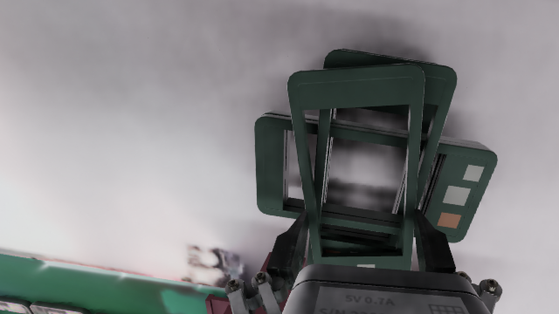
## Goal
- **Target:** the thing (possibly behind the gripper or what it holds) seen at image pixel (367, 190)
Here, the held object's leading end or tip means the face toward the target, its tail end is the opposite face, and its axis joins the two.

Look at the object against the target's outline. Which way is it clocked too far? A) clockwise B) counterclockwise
B
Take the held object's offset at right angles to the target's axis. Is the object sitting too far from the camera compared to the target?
Yes
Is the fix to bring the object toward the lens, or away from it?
Toward the lens, 5.0 mm.
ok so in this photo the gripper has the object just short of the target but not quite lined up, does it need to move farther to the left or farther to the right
farther to the right
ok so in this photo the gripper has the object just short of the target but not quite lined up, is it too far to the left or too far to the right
too far to the left
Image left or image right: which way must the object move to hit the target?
Image right
